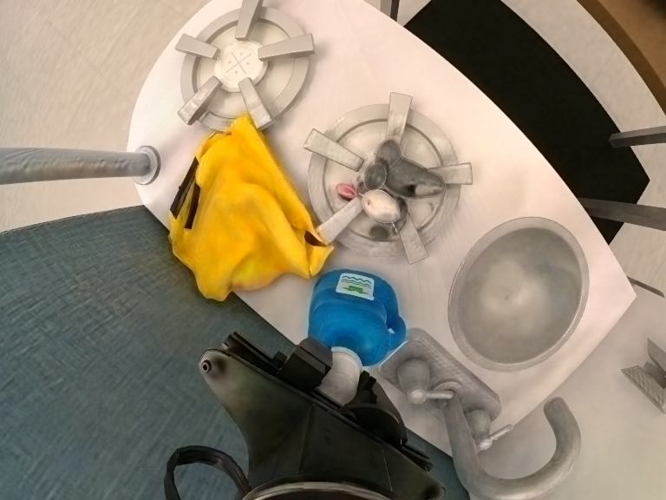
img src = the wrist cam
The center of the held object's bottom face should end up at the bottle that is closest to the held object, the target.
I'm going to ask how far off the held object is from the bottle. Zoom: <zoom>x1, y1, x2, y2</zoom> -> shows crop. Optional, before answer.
<zoom>290, 320, 390, 420</zoom>
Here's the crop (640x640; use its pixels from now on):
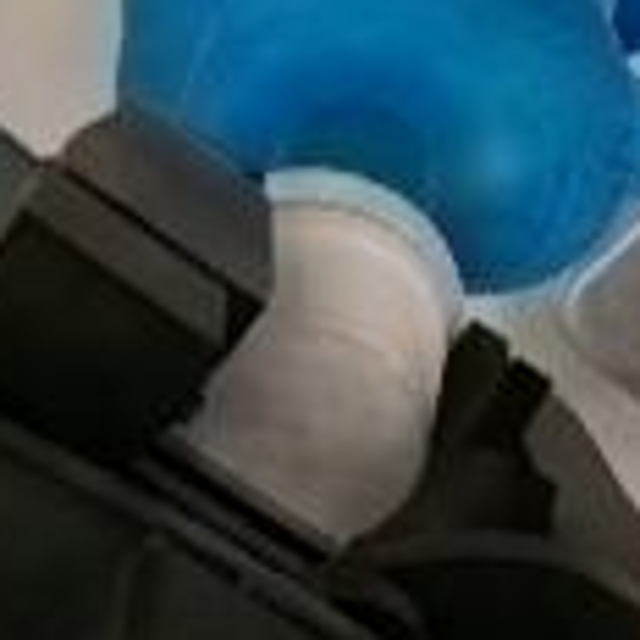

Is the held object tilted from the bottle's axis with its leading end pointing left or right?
left

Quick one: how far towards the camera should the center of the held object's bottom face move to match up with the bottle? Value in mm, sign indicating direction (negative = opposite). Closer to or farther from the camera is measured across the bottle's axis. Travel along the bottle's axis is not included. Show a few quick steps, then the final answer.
Leading end at (310, 306), bottle at (343, 237)
Gap along the axis ≈ 17.2 mm
Pushed straight on, it lands at (330, 205)
Its miss has a component of 29.2 px closer to the camera
Scale that way ≈ 9.54 px/mm
Offset = 29.2 / 9.54 = 3.1 mm
So: -3.1

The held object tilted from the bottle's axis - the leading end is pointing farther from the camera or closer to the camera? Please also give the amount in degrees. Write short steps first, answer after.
If it were straight, the held object would be seen about 33° from end-on
It's seen about 24° from end-on
Its rear end leans 33 - 24 = 9° closer to the camera, so its leading end points farther from the camera
So: farther, 9 deg
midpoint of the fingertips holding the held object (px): (280, 363)
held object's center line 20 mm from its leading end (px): (299, 415)
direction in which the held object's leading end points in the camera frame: [0.06, -0.05, 1.00]
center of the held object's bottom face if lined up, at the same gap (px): (325, 340)
